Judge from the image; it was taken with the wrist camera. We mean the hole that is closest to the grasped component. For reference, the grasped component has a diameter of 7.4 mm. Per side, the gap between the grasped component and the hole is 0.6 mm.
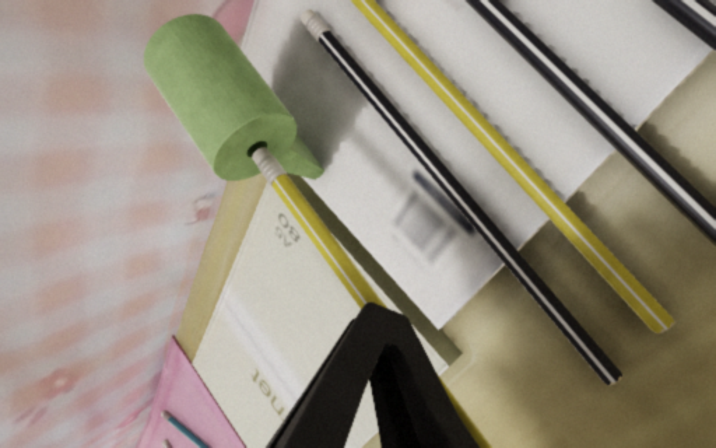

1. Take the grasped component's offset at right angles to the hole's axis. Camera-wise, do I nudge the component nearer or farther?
nearer
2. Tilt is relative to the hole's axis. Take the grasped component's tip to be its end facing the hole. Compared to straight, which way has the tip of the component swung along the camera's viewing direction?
Away from the camera
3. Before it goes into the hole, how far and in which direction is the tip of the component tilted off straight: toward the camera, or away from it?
6° away from the camera
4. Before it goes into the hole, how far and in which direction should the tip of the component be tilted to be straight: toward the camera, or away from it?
6° toward the camera
